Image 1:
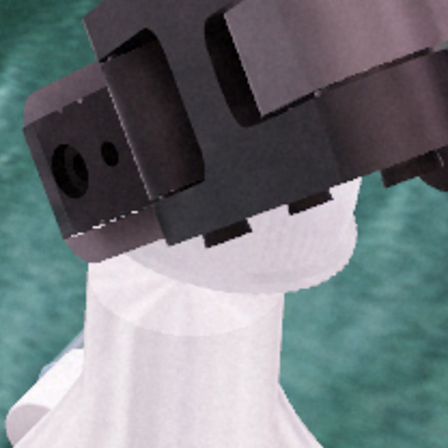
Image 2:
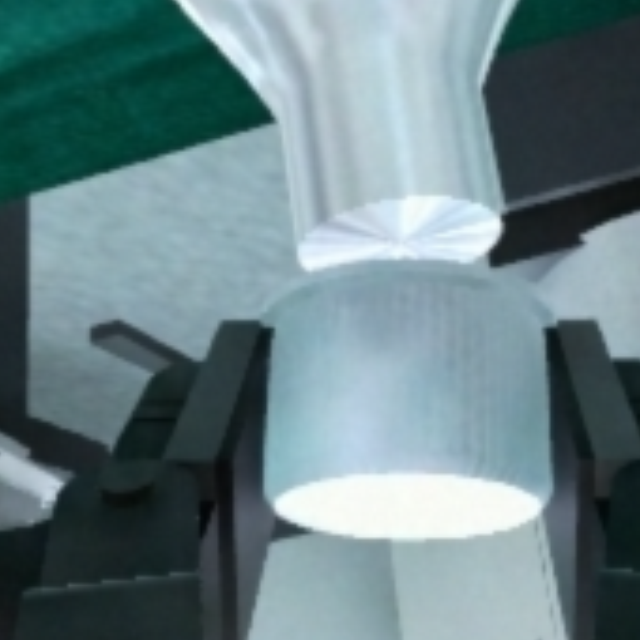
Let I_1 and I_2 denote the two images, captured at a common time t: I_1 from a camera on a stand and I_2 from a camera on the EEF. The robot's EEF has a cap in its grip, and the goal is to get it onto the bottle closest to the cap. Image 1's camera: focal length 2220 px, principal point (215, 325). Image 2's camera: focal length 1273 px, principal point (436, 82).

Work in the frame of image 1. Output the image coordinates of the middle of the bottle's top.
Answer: (186, 271)
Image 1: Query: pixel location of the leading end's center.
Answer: (221, 217)
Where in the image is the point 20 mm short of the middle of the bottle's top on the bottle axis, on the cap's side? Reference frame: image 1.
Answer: (192, 146)
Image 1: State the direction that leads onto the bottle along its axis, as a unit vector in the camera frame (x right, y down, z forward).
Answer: [-0.05, 0.78, 0.63]
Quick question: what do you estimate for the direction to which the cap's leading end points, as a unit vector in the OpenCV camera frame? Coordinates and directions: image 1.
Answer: [-0.18, 0.81, 0.56]
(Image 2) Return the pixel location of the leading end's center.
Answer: (409, 318)
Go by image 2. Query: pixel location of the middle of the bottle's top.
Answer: (400, 244)
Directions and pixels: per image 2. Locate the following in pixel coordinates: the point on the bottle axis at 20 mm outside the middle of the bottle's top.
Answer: (424, 399)
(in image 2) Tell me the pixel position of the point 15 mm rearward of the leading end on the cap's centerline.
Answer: (408, 445)
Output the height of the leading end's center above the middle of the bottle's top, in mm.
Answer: 11.6
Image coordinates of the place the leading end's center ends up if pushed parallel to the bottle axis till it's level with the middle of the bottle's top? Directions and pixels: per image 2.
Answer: (396, 228)
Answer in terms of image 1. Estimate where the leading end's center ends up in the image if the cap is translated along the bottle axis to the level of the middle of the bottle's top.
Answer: (217, 289)
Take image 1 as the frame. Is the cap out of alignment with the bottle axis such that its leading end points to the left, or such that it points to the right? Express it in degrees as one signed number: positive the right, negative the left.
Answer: -7.4
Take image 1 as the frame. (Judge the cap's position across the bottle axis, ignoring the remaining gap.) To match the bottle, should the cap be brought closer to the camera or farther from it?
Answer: Farther
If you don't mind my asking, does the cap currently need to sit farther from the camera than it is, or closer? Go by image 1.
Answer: farther
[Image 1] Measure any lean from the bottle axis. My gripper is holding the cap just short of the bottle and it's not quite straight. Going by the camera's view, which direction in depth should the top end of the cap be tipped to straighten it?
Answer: Toward the camera
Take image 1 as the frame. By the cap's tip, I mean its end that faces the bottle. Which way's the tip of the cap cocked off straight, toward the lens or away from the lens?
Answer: Toward
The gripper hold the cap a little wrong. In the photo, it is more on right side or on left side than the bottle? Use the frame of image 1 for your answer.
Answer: Right side
